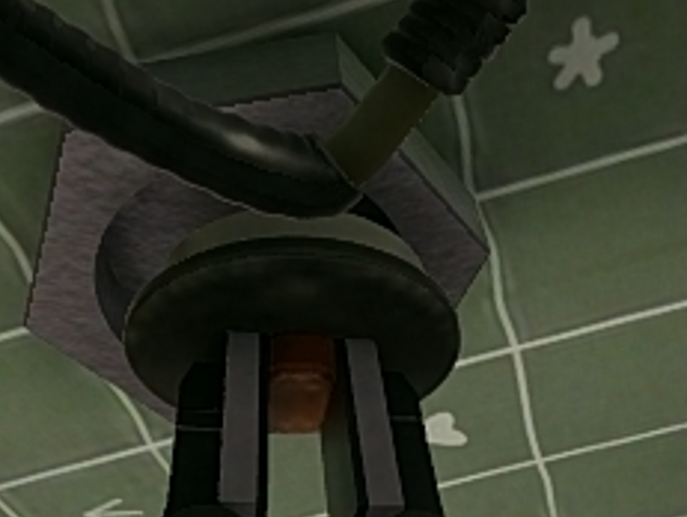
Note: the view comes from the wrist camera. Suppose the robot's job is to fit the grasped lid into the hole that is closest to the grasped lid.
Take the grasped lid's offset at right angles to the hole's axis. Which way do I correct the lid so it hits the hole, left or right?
left
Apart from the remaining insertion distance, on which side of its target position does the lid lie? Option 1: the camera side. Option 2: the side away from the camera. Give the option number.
1
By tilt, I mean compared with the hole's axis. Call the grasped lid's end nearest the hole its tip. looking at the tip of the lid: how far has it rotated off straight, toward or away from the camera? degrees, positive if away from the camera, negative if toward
-13°
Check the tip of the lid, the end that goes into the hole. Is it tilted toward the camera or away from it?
Toward the camera
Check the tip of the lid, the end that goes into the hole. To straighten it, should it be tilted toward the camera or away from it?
Away from it
